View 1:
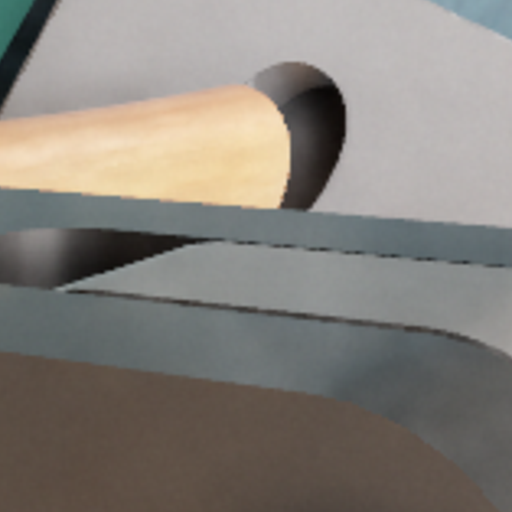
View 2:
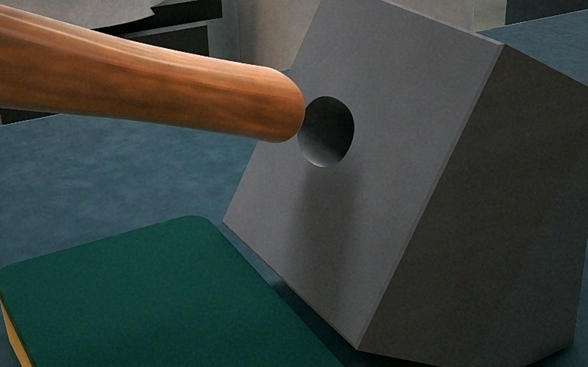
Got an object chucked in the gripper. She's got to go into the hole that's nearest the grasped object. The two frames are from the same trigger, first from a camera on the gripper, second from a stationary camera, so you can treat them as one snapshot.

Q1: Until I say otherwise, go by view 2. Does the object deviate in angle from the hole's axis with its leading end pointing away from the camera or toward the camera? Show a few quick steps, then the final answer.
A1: If it were straight, the object would be seen about 57° from end-on
It's seen about 42° from end-on
Its tail end leans 57 - 42 = 15° toward the camera, so its leading end points away from the camera
So: Away
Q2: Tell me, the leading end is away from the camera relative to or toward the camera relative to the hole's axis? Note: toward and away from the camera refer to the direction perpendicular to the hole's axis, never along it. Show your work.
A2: View 2: leading end at [271, 105], hole at [324, 131]
View 1: leading end at [226, 175], hole at [273, 148]
Let g be the gap along the axis, d the offset away from view 2's camera, and s the offset downward in view 2
s ≈ -1.7 mm
In view 2 it looks 16.7 mm out along the axis: 0.81 g + 0.59 d = 16.7
In view 1 it looks 6.6 mm across the axis (down is positive): -1.0 d + 0.07 s = 6.6
Solving: g = 25.5 mm, d = -6.7 mm
So: Toward
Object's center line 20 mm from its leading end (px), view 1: [159, 191]
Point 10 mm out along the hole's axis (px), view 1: [258, 140]
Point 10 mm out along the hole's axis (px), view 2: [299, 121]
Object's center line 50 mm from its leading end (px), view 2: [137, 82]
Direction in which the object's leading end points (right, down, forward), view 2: [0.64, 0.05, 0.76]
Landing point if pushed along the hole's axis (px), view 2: [338, 130]
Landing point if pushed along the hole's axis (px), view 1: [268, 191]
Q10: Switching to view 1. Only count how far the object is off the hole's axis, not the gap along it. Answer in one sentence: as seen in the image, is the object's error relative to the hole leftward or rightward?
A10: Its error is leftward.
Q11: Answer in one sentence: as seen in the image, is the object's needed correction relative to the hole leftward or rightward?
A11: Its needed correction is rightward.
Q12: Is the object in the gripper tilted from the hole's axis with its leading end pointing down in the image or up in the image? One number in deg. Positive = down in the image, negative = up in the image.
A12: -11
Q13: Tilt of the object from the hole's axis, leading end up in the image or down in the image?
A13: Up
